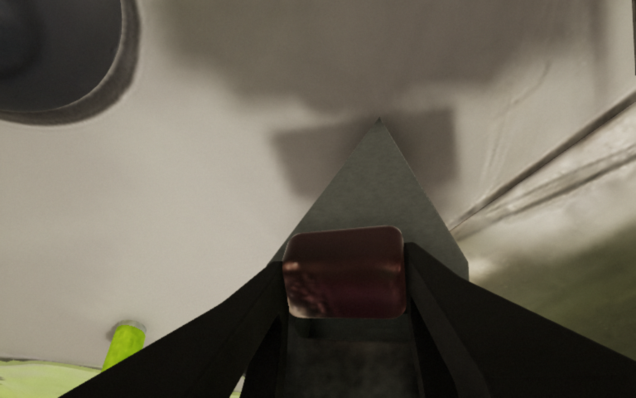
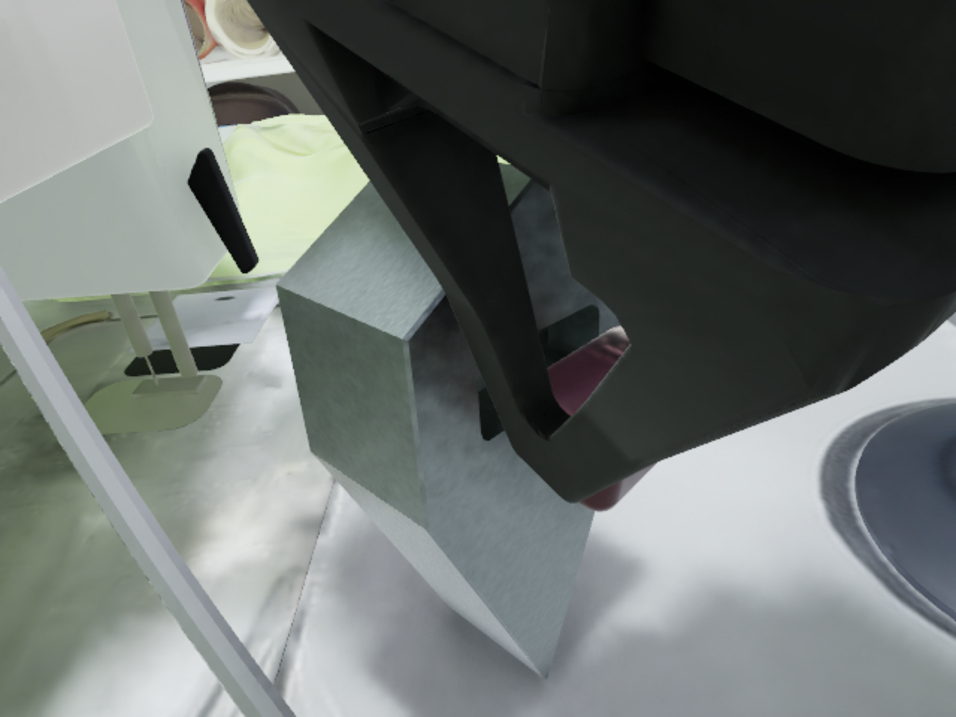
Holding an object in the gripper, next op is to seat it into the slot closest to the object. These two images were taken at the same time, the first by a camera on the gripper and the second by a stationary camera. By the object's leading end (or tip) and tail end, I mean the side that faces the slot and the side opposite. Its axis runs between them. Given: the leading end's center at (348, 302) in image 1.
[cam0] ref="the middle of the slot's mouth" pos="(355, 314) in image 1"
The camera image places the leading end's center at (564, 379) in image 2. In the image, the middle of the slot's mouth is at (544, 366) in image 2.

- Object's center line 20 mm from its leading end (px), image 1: (333, 249)
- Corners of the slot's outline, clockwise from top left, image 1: (302, 290), (418, 289), (416, 343), (291, 339)
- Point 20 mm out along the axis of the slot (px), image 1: (340, 273)
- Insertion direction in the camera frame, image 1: [0.24, 0.67, 0.70]
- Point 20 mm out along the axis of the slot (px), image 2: (638, 403)
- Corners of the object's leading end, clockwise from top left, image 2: (512, 382), (618, 315), (606, 376), (505, 448)
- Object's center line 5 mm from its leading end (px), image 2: (587, 391)
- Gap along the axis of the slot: 3.8 mm
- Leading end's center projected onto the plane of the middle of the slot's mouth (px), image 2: (548, 372)
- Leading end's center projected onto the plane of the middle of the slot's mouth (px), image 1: (351, 309)

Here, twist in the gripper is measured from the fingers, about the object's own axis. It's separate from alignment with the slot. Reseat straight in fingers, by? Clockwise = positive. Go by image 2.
-9°

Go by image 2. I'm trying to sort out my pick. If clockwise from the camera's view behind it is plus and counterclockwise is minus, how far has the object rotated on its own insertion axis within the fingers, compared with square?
9°

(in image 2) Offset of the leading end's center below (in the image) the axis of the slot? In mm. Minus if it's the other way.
0.7

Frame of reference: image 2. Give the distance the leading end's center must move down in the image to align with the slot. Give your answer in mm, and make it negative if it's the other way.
-0.7

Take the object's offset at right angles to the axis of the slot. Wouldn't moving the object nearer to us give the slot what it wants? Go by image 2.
Yes

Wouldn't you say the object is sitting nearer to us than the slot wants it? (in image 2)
No

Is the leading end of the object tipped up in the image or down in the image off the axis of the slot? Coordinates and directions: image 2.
Up

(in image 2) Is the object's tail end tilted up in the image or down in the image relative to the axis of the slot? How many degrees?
Down, 7 deg

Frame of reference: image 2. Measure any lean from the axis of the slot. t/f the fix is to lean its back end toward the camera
true
